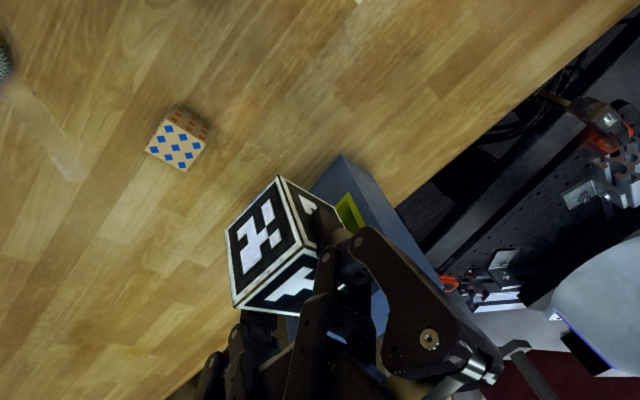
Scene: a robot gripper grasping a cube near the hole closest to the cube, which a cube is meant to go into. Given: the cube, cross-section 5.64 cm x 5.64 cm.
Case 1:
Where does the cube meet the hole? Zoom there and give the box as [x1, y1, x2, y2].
[160, 140, 420, 400]
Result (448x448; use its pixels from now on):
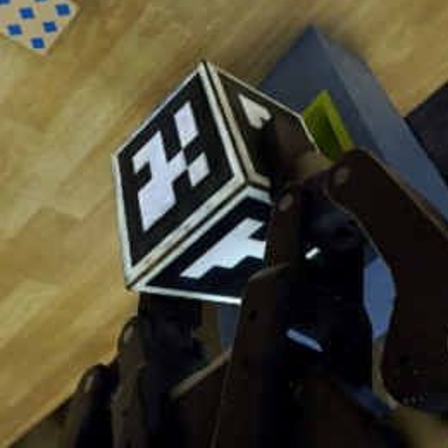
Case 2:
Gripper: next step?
Swing the cube's rear end 12° away from the camera, pivoting on its leading end. Move the cube 9.2 mm up in the image and 6.6 mm away from the camera. Then push it straight in.
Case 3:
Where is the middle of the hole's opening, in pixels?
(296, 189)
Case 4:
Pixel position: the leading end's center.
(276, 205)
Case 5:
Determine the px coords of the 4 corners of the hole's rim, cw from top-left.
(321, 102), (365, 198), (268, 286), (246, 182)
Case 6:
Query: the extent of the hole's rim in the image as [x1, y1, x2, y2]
[246, 102, 365, 286]
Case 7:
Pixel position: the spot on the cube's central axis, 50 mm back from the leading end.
(181, 171)
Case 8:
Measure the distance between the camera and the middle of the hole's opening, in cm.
21.2 cm
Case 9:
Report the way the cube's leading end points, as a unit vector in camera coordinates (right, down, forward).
[0.64, 0.37, 0.67]
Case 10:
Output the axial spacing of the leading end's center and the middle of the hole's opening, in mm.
11.8 mm
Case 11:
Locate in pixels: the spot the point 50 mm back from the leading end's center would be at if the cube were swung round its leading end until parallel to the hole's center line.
(168, 165)
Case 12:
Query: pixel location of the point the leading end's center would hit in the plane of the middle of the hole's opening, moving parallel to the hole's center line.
(297, 213)
